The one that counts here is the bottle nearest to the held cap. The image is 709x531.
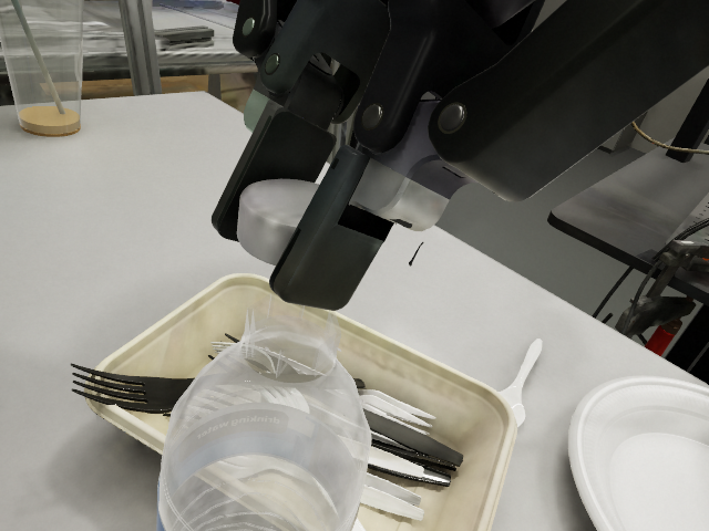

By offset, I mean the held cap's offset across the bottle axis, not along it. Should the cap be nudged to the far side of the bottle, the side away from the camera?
No
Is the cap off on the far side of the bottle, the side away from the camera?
Yes
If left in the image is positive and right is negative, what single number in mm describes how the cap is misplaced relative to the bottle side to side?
+4 mm
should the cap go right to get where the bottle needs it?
yes
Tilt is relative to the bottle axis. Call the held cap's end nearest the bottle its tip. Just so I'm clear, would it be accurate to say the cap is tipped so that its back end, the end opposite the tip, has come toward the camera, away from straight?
No
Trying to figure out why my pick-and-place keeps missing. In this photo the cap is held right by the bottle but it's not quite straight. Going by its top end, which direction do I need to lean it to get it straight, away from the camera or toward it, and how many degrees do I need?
Toward the camera, 3°
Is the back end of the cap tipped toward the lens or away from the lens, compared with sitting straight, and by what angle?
Away from the lens, 3°
